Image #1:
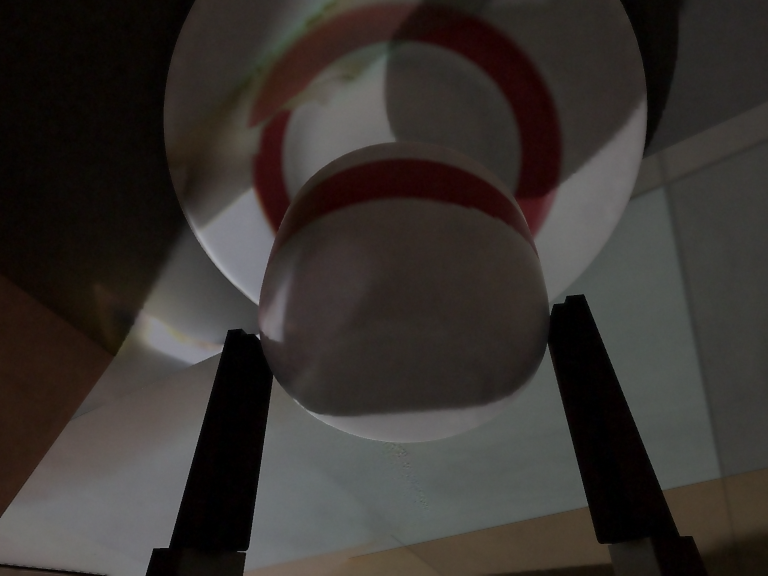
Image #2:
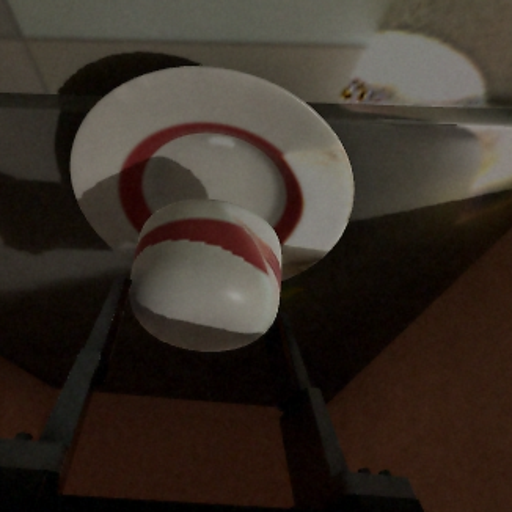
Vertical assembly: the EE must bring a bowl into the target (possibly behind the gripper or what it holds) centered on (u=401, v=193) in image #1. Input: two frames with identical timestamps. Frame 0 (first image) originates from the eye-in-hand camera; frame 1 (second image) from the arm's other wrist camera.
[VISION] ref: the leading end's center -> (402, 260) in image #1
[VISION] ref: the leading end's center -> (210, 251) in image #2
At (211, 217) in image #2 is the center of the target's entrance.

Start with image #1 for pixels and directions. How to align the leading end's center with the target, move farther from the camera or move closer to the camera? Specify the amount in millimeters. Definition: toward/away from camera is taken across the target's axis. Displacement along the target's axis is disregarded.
7.8 mm closer
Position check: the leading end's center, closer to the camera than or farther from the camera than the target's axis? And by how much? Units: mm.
7.8 mm farther
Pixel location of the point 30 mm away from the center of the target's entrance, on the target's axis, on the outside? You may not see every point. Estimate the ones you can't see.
(401, 234)
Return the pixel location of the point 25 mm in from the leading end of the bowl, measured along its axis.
(401, 312)
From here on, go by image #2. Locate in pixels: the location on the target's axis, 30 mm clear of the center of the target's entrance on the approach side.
(205, 254)
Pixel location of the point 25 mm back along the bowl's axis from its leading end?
(206, 289)
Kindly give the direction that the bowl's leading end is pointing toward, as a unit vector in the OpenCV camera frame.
[0.06, -0.83, 0.56]
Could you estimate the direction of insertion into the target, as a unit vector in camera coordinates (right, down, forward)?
[0.08, -0.83, 0.55]
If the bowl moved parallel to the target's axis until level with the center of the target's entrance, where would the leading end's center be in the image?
(216, 210)
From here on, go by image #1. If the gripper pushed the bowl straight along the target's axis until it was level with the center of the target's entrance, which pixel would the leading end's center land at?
(401, 212)
